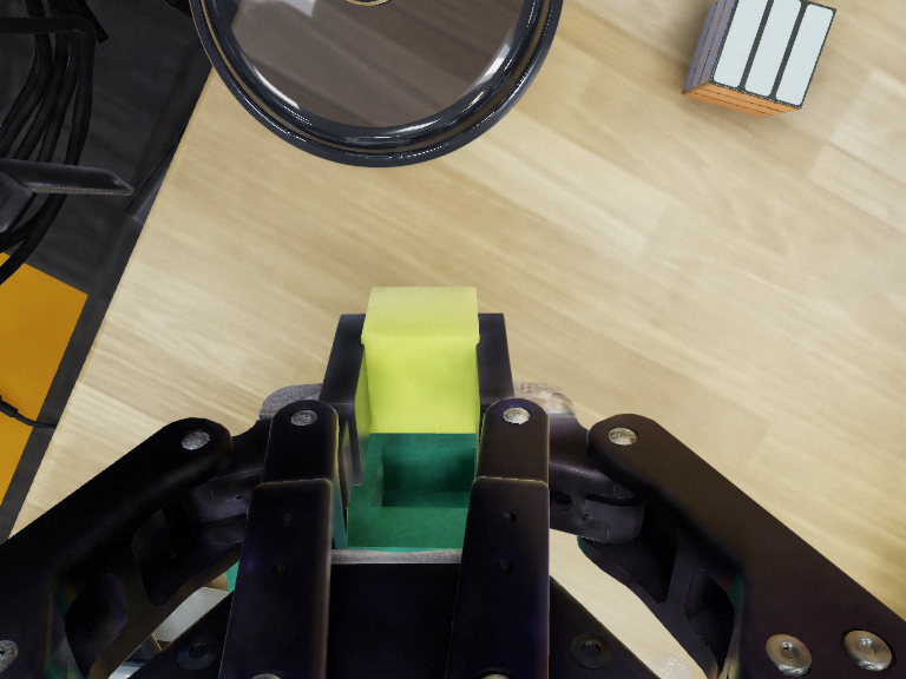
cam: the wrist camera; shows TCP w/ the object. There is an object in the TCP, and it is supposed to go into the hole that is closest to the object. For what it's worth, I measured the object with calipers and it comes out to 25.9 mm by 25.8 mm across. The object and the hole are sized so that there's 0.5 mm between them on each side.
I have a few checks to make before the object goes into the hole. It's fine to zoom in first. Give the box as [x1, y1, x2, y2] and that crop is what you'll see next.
[270, 300, 620, 650]
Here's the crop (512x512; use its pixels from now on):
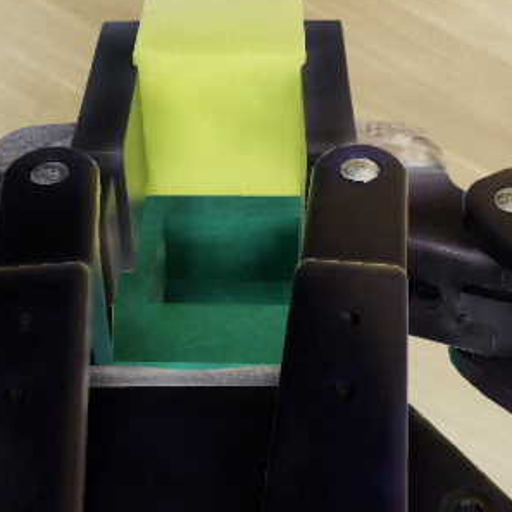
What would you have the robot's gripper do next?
Tilt the object's back end 3° further from the camera, pivoting on its leading end. Shift the object 5.0 mm further from the camera. Then push it straight in.
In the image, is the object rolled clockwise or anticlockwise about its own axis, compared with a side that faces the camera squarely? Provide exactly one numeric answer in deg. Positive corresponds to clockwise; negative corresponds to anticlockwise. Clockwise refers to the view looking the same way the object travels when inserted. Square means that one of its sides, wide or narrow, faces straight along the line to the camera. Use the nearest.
3
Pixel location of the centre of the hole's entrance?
(228, 257)
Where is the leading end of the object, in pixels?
(224, 151)
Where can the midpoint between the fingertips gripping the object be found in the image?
(223, 70)
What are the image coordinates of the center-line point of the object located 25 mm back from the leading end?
(222, 22)
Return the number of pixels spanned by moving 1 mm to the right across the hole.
5.4
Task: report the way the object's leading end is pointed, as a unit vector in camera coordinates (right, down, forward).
[0.00, 0.87, 0.49]
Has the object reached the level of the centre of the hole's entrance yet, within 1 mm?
no
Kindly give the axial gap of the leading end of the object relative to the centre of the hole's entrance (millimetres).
26.0 mm
